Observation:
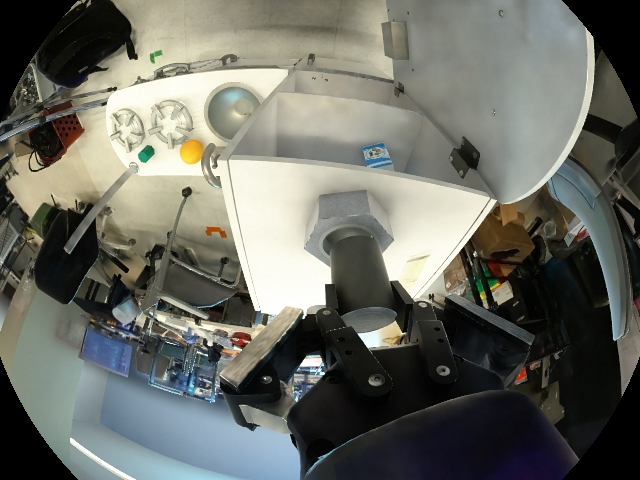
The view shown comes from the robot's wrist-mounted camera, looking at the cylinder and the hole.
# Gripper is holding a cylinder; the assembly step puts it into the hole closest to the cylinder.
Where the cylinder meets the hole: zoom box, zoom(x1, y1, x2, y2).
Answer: zoom(260, 180, 420, 340)
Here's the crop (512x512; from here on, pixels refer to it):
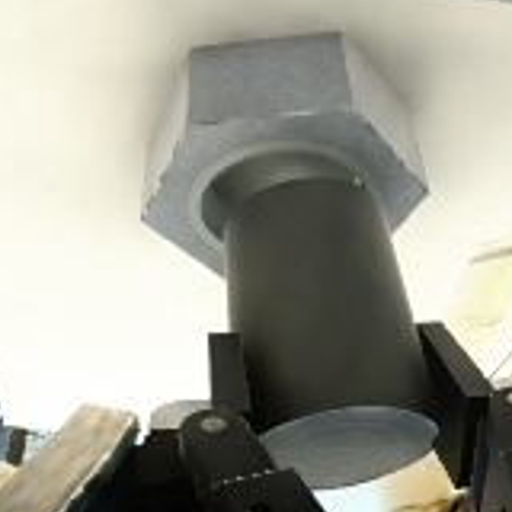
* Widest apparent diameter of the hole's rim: 167 px
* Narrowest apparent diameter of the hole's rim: 107 px
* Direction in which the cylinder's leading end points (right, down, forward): [-0.04, -0.72, 0.69]
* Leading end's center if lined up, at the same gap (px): (285, 229)
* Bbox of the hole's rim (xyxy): [199, 150, 367, 257]
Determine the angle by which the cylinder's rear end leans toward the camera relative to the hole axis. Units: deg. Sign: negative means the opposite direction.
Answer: 2
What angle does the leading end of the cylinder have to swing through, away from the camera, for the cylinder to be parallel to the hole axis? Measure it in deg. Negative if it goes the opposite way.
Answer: -2
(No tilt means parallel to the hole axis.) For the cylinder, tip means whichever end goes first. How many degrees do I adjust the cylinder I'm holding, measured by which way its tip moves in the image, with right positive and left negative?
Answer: 4°
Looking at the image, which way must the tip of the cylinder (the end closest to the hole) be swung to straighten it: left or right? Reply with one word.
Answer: right
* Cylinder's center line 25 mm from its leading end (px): (318, 311)
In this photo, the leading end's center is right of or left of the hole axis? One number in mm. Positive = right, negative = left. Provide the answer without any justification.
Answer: 5.0
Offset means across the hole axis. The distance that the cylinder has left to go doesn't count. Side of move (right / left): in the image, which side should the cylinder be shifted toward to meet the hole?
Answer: Left
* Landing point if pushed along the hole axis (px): (302, 211)
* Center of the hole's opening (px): (283, 208)
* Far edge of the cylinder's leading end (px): (307, 280)
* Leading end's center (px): (304, 231)
